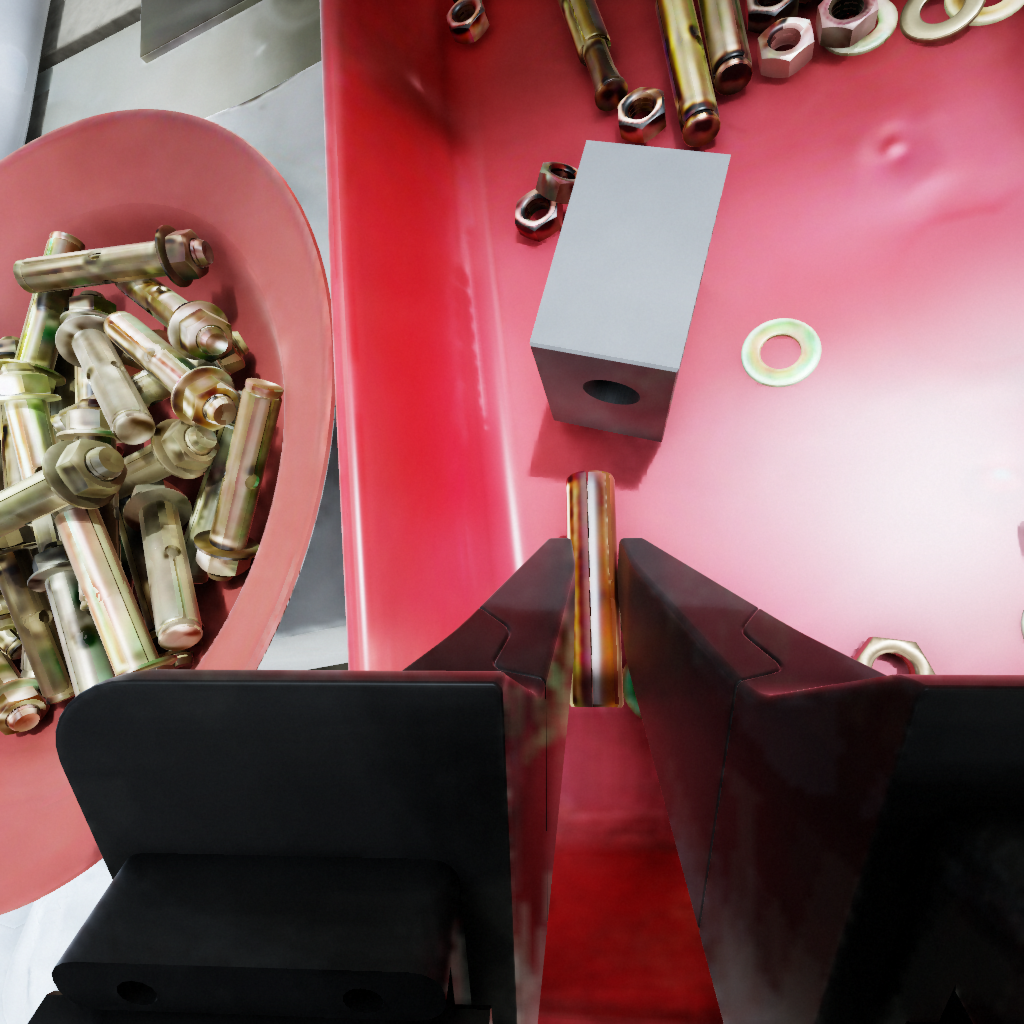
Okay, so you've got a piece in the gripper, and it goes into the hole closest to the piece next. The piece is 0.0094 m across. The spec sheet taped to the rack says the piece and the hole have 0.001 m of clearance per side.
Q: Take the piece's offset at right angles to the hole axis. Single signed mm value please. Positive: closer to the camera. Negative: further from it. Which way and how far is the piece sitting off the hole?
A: -2.4
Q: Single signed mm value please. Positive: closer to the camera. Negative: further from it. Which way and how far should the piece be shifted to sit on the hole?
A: 2.4
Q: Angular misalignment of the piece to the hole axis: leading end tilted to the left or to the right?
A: left
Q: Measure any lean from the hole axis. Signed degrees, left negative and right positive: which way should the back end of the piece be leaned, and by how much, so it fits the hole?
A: -14.9°
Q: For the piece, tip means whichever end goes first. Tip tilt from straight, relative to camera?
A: 8.5° away from the camera.
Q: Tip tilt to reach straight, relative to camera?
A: 8.5° toward the camera.
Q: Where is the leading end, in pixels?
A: (590, 478)
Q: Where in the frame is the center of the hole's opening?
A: (611, 392)
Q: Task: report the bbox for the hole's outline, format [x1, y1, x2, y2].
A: [582, 379, 640, 404]
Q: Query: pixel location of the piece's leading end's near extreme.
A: (591, 469)
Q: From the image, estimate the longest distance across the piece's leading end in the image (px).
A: 48
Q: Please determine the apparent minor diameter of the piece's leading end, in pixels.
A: 17
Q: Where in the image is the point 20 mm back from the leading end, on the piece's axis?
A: (592, 579)
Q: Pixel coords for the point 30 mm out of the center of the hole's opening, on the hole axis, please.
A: (573, 540)
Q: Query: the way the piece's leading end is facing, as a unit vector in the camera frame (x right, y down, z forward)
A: [0.01, -0.95, 0.30]
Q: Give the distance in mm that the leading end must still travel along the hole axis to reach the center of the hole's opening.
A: 17.1 mm
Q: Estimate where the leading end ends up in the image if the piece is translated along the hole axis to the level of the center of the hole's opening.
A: (611, 397)
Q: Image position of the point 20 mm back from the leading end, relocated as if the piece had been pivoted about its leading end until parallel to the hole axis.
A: (564, 577)
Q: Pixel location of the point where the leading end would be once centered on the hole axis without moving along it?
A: (589, 475)
